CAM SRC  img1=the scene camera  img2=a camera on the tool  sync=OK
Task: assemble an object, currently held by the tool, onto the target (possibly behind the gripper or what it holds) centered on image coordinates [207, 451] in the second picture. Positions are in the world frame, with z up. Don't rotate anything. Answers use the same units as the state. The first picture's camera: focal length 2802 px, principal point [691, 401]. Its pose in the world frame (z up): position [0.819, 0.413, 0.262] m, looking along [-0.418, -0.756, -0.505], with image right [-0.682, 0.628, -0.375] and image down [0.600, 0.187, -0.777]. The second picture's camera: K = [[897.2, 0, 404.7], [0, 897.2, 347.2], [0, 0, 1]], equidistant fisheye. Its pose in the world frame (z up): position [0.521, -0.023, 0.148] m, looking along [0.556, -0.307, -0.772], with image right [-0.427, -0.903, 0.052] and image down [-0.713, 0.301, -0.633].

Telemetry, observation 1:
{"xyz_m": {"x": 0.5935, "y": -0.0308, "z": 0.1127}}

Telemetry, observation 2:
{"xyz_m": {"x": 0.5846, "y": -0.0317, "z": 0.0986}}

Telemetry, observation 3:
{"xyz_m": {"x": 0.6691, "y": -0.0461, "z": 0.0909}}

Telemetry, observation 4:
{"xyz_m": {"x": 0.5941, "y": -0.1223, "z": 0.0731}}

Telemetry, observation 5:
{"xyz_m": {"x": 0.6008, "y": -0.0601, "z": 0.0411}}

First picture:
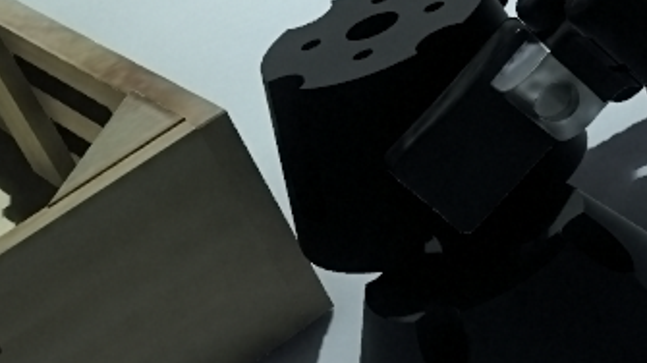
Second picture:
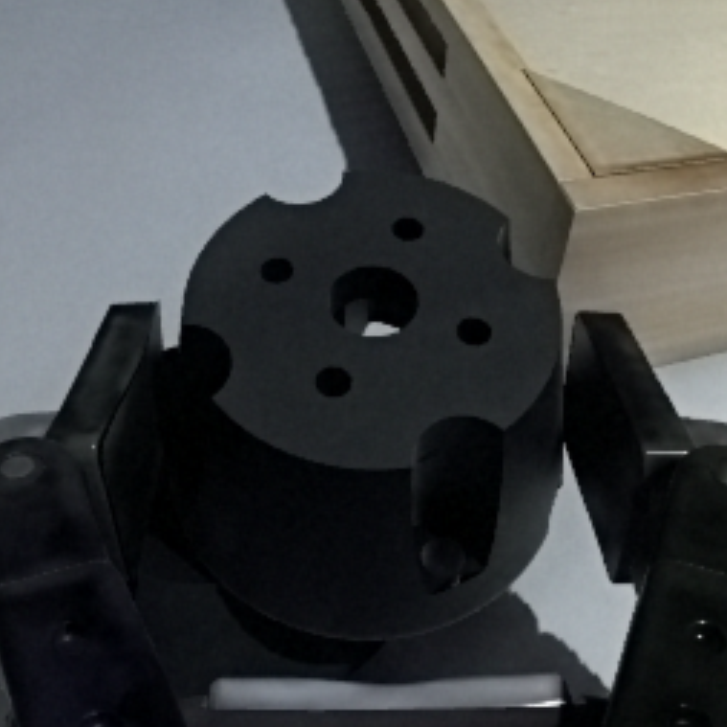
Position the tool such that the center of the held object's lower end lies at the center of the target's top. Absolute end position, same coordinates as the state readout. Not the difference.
{"x": 0.6122, "y": -0.0370, "z": 0.0381}

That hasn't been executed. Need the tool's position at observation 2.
{"x": 0.5846, "y": -0.0317, "z": 0.0986}

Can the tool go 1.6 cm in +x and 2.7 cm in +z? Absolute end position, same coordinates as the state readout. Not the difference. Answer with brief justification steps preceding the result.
Now at {"x": 0.6008, "y": -0.0601, "z": 0.0411}
Move by {"x": 0.0160, "y": 0.0000, "z": 0.0270}
x: 0.6008 + 0.0160 = 0.6168
y: -0.0601 + 0.0000 = -0.0601
z: 0.0411 + 0.0270 = 0.0681
So: {"x": 0.6168, "y": -0.0601, "z": 0.0681}
